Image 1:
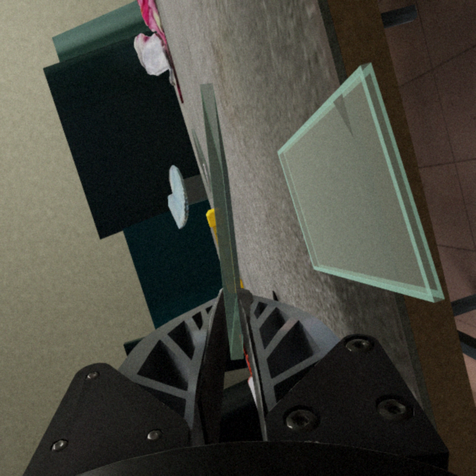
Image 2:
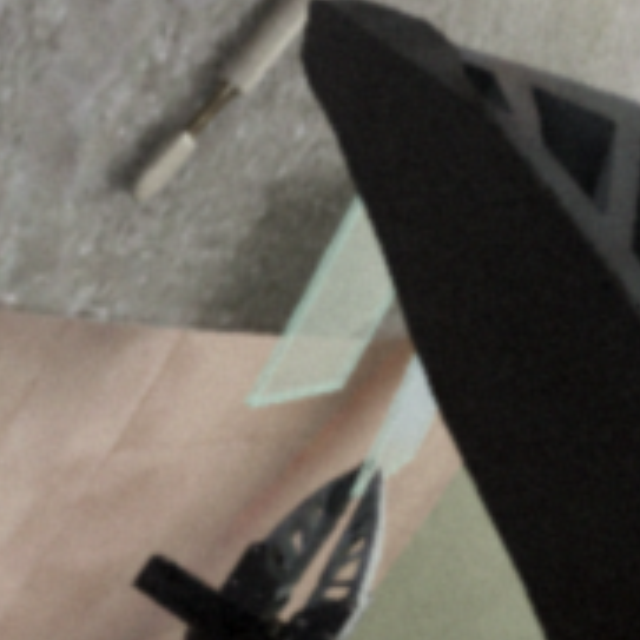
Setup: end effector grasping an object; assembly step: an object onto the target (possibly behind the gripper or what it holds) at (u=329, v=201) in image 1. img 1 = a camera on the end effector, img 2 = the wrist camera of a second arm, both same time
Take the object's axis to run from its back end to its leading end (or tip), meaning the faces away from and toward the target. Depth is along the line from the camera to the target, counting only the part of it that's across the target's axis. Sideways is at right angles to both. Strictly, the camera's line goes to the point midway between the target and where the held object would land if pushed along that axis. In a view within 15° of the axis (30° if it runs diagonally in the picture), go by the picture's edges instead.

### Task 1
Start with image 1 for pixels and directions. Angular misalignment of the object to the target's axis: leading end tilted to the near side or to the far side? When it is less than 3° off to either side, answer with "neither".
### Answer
near side
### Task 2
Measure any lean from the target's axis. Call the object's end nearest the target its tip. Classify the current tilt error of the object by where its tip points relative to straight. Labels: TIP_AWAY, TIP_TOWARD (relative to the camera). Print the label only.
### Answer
TIP_TOWARD
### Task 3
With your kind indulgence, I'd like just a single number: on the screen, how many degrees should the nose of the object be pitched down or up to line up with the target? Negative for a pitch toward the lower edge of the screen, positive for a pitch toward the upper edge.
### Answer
+11°
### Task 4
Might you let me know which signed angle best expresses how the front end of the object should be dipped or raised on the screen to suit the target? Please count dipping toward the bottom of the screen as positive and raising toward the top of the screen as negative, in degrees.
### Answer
-11°
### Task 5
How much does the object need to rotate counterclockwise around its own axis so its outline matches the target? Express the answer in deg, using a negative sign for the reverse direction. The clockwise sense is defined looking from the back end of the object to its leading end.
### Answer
-2
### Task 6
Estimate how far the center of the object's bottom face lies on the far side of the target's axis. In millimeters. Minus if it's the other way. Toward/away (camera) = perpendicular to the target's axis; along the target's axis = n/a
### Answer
-6.6
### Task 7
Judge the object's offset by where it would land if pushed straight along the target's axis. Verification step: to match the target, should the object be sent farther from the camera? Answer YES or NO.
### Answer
YES
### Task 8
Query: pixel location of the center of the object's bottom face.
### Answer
(232, 229)
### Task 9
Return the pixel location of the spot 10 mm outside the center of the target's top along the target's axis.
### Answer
(311, 207)
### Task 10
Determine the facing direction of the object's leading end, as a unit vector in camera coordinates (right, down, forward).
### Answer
[0.99, -0.11, 0.00]
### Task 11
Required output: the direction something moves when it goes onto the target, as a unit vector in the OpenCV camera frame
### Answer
[0.95, -0.30, 0.09]
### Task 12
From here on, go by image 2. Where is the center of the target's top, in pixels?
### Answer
(366, 274)
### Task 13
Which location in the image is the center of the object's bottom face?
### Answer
(441, 338)
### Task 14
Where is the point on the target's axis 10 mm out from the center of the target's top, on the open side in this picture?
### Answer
(381, 284)
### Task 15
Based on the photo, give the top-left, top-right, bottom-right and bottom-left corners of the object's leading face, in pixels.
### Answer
(477, 197), (522, 182), (408, 452), (346, 500)
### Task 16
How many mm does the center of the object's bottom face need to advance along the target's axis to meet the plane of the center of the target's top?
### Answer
53.7 mm
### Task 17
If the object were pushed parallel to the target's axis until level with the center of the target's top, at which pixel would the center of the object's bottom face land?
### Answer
(361, 285)
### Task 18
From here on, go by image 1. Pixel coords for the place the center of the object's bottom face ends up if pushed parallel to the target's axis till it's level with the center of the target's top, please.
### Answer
(332, 198)
